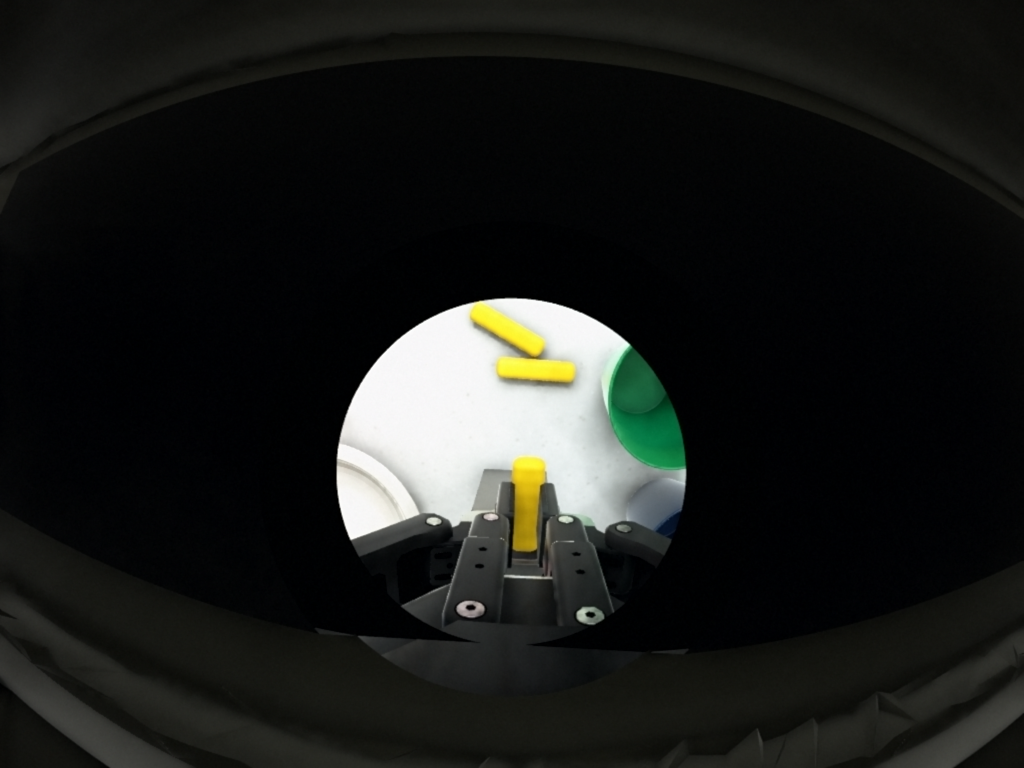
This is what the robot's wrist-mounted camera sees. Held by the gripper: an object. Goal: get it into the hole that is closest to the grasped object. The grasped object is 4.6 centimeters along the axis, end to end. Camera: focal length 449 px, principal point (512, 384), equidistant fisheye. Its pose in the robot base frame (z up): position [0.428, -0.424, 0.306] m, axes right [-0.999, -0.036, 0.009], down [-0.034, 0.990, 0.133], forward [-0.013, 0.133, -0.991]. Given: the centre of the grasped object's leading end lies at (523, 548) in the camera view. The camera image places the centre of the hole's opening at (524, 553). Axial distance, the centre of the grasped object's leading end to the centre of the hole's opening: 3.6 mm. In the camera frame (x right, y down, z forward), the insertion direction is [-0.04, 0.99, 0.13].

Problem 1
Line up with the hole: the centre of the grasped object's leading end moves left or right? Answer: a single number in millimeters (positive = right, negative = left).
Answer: 0.6
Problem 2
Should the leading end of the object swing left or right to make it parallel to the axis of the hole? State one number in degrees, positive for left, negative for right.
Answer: -1.1
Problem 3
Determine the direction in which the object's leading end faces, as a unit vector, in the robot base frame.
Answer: [0.01, 0.99, -0.14]
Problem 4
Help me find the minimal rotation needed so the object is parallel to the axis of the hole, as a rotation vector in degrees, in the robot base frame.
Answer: [8, 0, 1]
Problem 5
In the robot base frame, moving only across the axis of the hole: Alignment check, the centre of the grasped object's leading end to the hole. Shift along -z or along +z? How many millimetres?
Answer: 1.6 mm -z
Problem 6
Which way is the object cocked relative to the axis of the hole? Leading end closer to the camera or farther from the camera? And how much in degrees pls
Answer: 8.1° farther
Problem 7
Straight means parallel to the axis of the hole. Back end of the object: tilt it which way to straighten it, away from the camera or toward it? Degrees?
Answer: Away from the camera, 8.1°
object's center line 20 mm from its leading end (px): (526, 511)
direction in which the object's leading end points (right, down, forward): [-0.05, 0.96, 0.27]
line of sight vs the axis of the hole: 60.8°
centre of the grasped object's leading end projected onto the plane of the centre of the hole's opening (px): (523, 554)
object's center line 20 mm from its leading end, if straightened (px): (525, 508)
